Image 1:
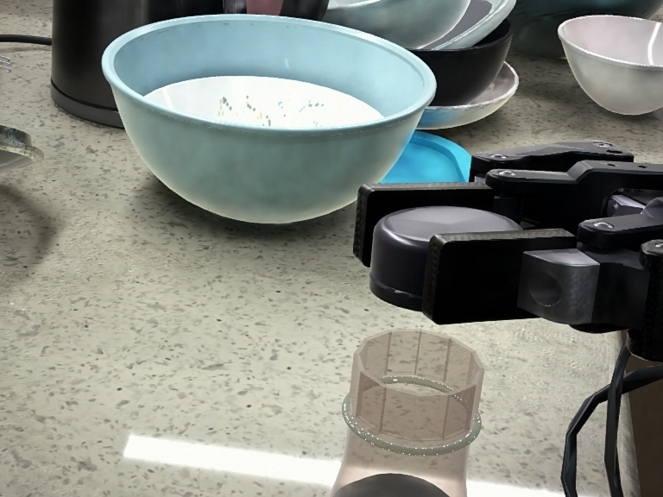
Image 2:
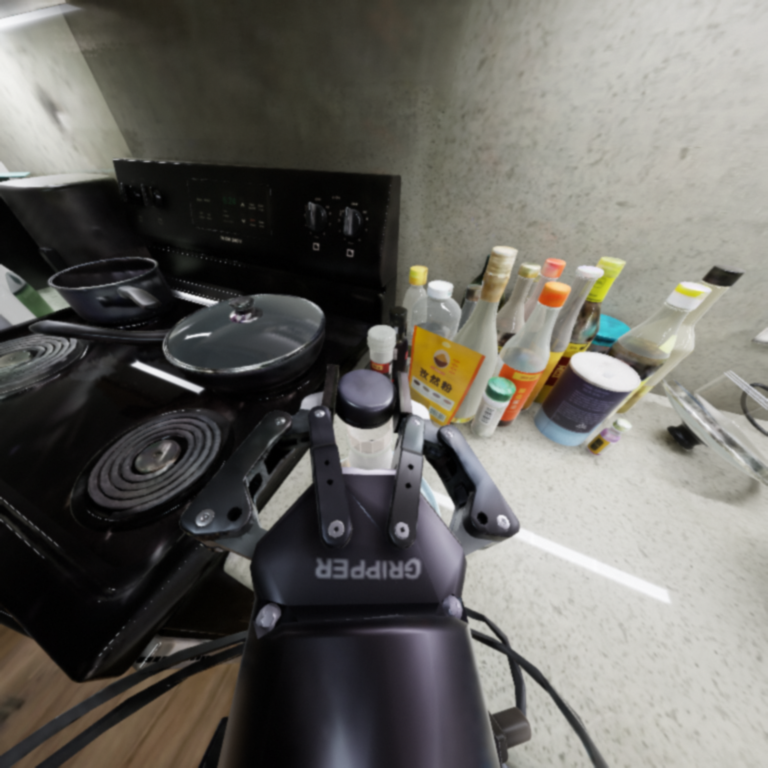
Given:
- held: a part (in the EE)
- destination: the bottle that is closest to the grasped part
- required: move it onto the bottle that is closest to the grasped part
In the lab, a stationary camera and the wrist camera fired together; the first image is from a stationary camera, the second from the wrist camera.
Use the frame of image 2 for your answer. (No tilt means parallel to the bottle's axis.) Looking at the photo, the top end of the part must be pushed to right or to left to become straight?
left
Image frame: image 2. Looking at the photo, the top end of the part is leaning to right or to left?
right
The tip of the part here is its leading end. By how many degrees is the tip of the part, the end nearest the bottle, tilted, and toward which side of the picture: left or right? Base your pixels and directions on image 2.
9° to the left
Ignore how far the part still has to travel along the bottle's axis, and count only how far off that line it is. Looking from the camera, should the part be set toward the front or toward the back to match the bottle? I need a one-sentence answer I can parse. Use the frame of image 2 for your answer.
It should be set toward the back.
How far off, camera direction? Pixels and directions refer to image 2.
3.5 mm too close to the camera.
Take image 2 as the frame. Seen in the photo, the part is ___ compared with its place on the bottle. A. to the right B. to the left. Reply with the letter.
B
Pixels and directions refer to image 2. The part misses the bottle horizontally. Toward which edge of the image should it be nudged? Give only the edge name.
right
